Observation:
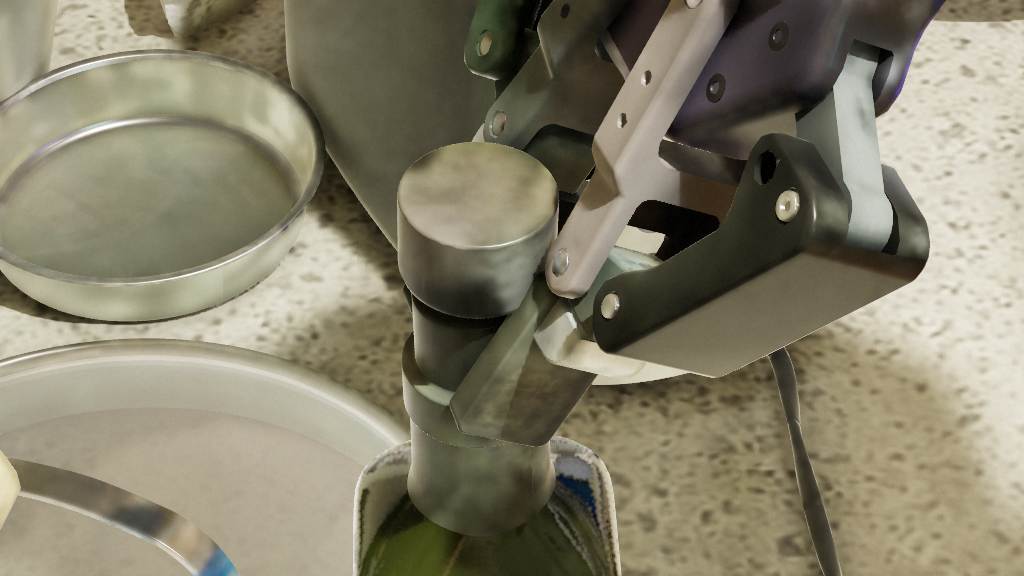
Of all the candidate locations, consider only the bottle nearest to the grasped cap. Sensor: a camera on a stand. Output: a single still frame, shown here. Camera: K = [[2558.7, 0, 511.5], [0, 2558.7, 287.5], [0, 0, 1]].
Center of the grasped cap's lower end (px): [476, 266]
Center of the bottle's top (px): [474, 287]
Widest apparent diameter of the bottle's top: 128 px
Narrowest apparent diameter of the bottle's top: 85 px
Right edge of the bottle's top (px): [539, 284]
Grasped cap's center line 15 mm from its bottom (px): [478, 208]
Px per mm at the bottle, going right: 5.2
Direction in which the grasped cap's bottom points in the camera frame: [-0.02, 0.72, 0.69]
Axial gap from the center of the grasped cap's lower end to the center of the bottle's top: 6 mm
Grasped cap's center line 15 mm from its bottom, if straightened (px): [474, 207]
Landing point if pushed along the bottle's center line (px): [477, 288]

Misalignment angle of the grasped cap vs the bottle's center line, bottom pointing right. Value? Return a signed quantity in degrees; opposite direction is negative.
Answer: -2

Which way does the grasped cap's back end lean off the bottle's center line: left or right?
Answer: Right

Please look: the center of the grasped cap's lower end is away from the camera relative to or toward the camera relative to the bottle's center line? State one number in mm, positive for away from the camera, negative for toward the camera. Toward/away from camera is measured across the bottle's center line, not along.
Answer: -1

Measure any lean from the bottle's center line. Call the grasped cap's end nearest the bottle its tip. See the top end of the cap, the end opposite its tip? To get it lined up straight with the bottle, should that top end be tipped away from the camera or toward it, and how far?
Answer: Away from the camera, 2 degrees.

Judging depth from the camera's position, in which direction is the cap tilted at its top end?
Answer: Toward the camera's position
